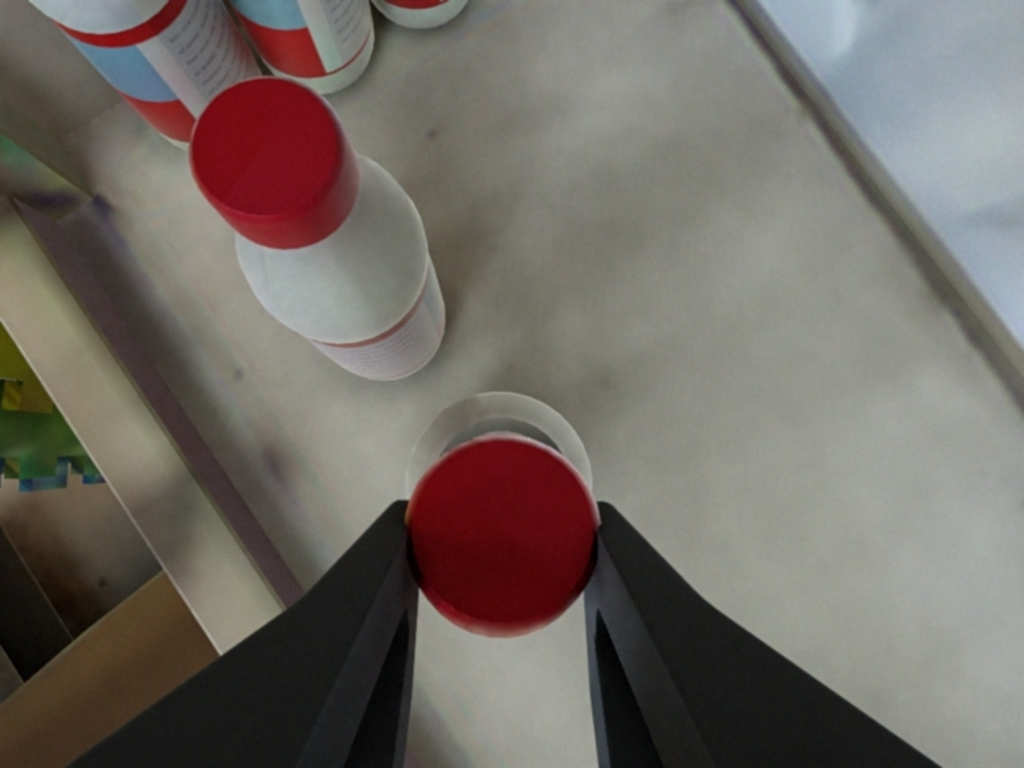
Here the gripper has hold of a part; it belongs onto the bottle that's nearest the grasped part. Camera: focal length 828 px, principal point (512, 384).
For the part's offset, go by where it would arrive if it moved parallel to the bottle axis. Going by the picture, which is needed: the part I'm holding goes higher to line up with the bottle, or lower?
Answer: higher
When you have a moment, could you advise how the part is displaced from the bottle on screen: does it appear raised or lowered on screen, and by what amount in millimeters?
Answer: Lowered, 7.6 mm
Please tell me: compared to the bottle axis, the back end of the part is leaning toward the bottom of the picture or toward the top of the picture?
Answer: Up
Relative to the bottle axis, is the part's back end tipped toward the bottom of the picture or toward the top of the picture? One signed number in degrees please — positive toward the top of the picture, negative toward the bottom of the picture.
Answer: 12
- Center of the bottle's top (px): (501, 487)
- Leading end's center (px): (501, 543)
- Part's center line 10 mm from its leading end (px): (502, 533)
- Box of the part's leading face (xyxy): [411, 455, 592, 638]
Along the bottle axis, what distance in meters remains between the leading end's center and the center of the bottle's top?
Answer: Can't tell exactly from nearly end-on: roughly 0.0000 to 0.0110 m. A look from the side would help.
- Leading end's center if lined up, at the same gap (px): (502, 488)
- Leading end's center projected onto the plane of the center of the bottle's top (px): (501, 538)
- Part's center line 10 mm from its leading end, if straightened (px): (502, 549)
